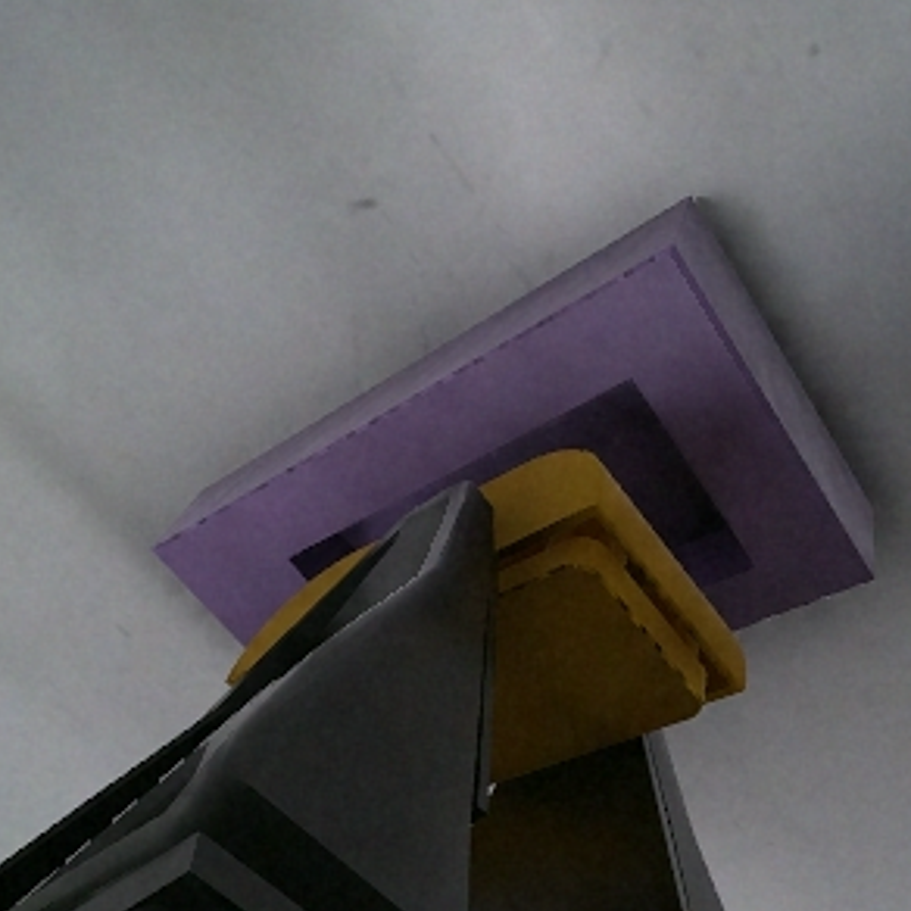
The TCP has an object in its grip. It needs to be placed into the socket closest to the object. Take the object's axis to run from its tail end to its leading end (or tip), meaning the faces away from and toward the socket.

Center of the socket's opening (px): (508, 562)
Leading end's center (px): (500, 591)
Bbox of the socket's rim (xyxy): [287, 377, 755, 702]
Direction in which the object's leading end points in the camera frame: [0.20, -0.64, 0.74]
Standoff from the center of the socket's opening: 8.7 mm
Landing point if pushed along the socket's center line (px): (514, 556)
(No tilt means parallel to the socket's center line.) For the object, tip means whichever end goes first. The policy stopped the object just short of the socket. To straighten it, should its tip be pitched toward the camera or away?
Its tip should be pitched away from the camera.
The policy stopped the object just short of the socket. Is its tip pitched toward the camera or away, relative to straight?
Its tip is pitched toward the camera.
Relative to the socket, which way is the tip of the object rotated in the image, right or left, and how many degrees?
Left, 2 degrees
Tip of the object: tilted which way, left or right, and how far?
2° to the left
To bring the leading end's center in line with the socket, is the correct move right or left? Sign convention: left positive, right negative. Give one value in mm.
0.6
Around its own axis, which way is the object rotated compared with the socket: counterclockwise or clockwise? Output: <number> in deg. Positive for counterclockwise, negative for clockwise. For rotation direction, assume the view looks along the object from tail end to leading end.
1
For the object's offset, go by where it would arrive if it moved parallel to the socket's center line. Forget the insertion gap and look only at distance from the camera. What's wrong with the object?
Too close to the camera.
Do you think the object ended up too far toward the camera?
Yes
